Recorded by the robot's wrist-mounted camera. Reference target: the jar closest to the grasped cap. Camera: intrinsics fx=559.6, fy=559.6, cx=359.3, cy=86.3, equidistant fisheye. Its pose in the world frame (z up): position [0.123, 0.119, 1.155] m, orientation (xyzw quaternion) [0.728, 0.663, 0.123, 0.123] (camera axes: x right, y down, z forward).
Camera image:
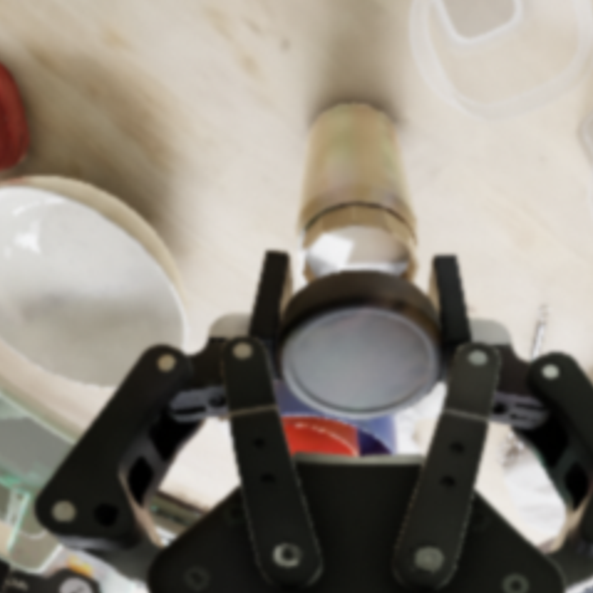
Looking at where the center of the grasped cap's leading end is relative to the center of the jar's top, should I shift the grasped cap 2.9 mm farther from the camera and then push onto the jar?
No. Swing the grasped cap's tail end 7.7° farther from the camera, pivoting on its leading end. Then make that move, and push it straight on.
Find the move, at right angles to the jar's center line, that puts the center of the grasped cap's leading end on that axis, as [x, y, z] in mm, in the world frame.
[2.9, -0.5, 0.0]
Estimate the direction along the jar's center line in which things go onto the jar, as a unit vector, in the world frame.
[0.00, 0.00, -1.00]
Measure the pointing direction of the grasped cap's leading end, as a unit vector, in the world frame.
[0.13, -0.02, -0.99]
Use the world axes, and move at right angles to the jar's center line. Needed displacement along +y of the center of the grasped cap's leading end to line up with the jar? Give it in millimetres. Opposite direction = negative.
-0.5
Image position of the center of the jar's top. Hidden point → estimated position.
x=357, y=272
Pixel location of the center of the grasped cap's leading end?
x=360, y=333
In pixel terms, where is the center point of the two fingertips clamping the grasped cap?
x=360, y=270
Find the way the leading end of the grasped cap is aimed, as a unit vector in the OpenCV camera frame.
[-0.03, -0.21, 0.98]
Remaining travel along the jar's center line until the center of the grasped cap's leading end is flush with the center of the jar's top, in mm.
33.6 mm
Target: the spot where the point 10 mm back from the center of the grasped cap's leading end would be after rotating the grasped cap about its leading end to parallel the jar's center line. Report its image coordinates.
x=360, y=357
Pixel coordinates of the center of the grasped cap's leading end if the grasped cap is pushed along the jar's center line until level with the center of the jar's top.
x=358, y=265
